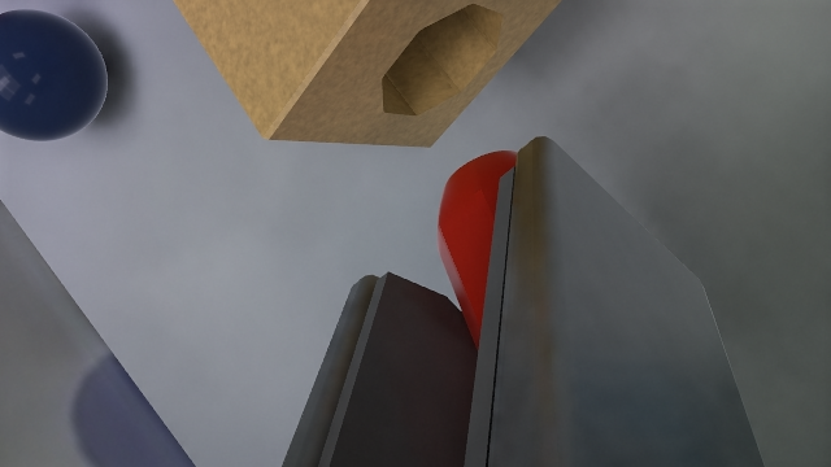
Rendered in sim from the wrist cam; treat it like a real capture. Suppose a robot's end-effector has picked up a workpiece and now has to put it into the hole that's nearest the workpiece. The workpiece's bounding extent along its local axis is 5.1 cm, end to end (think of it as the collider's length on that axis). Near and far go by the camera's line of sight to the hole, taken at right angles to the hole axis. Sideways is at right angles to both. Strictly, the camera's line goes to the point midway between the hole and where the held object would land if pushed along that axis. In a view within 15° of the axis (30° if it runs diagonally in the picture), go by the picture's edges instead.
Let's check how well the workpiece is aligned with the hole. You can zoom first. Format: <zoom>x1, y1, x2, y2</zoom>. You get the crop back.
<zoom>230, 0, 590, 360</zoom>
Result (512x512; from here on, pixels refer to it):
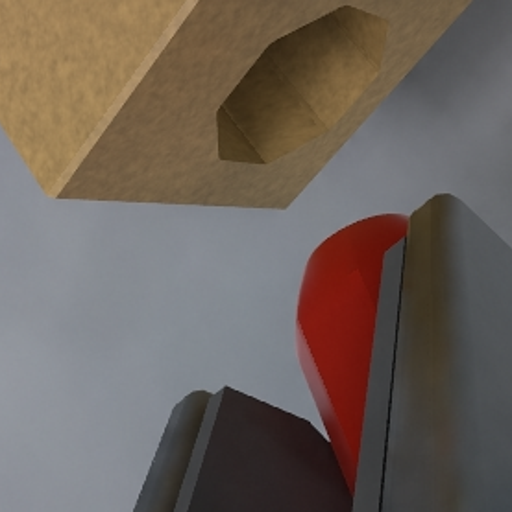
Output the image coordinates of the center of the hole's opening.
(302, 91)
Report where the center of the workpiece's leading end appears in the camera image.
(362, 250)
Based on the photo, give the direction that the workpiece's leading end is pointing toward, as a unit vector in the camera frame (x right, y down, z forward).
[-0.32, -0.84, 0.44]
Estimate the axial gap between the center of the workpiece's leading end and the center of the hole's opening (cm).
1.48
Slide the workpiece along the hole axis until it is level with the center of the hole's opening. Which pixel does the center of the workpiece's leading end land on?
(271, 133)
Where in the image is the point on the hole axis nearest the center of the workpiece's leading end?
(398, 210)
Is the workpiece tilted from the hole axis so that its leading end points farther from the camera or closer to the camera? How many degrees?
9.9 deg farther
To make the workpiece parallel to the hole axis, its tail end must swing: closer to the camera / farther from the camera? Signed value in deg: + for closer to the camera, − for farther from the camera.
-9.9
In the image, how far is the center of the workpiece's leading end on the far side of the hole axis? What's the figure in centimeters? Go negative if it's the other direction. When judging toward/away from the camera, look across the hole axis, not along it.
0.24
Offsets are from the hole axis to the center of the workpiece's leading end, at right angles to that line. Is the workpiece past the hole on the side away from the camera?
Yes
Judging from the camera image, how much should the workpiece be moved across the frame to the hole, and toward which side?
4.6 mm toward the right
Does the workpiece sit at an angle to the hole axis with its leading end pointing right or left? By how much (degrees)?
11.1 deg right
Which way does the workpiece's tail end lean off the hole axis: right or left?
Left
